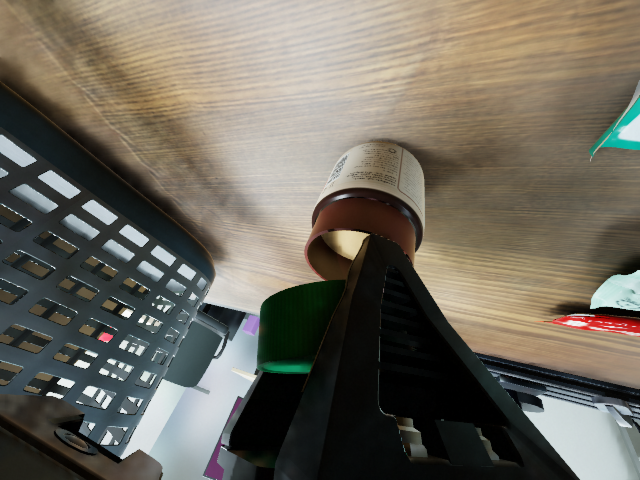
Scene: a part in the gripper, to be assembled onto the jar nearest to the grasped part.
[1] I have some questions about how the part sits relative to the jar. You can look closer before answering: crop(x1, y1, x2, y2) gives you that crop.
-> crop(190, 140, 460, 410)
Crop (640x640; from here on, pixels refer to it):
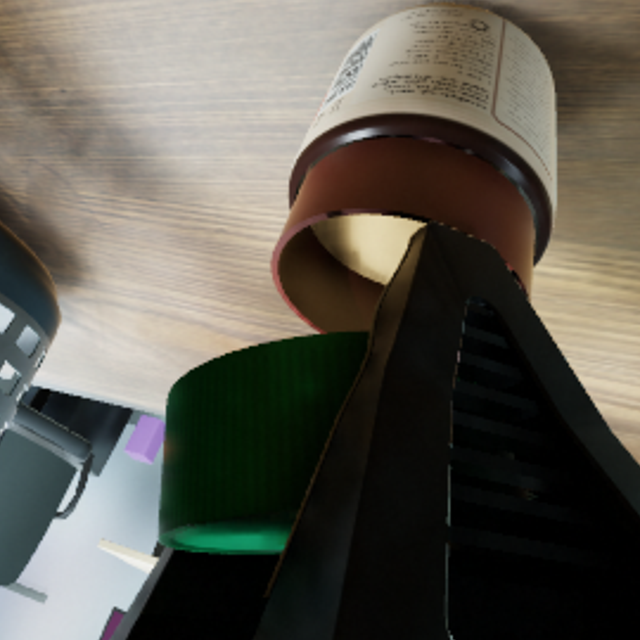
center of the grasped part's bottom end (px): [336, 400]
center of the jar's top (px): [392, 299]
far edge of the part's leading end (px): [325, 443]
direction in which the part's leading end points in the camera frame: [-0.06, -0.82, 0.57]
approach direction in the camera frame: [0.29, -0.74, 0.61]
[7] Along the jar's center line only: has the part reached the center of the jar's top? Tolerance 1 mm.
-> no
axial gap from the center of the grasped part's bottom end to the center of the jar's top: 26.3 mm
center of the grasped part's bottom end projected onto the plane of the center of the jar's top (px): [365, 297]
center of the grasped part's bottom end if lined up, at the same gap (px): [366, 405]
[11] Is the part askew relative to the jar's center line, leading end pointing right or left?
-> left
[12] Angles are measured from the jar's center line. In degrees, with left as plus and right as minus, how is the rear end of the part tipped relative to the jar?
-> -20°
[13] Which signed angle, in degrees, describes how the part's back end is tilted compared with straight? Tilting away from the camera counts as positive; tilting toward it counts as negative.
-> +4°
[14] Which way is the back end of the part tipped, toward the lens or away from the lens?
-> Away from the lens
